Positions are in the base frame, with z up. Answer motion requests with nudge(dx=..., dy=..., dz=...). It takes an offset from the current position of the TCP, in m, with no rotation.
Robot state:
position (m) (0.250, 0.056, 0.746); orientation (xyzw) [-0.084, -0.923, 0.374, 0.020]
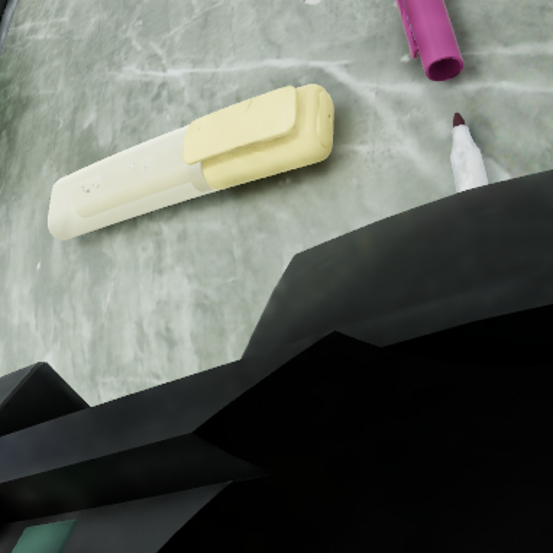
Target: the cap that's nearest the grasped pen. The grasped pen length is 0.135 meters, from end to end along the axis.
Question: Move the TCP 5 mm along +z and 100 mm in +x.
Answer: nudge(dx=0.100, dy=0.000, dz=0.005)

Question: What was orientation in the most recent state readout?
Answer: [-0.084, -0.923, 0.374, 0.020]
